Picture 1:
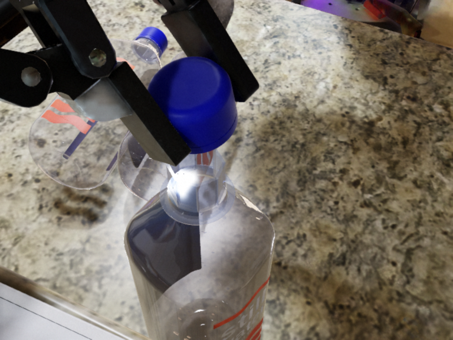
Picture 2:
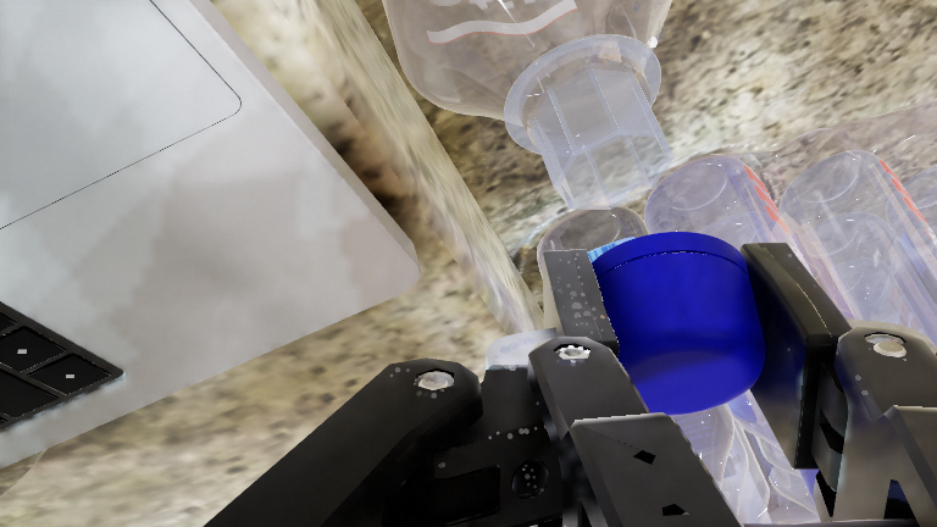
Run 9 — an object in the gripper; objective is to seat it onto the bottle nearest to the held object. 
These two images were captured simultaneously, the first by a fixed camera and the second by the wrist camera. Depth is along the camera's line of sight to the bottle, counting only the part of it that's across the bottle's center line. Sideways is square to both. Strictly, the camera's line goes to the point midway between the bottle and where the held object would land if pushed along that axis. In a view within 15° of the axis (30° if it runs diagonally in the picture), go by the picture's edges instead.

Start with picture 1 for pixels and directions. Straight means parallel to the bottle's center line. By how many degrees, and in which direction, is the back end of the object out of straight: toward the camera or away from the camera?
8°, toward the camera
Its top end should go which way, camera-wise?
Away from the camera.
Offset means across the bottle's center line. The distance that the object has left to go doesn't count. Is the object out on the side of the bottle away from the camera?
No
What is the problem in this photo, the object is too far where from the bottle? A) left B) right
B
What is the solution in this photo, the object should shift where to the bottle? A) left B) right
A
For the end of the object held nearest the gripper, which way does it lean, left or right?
left
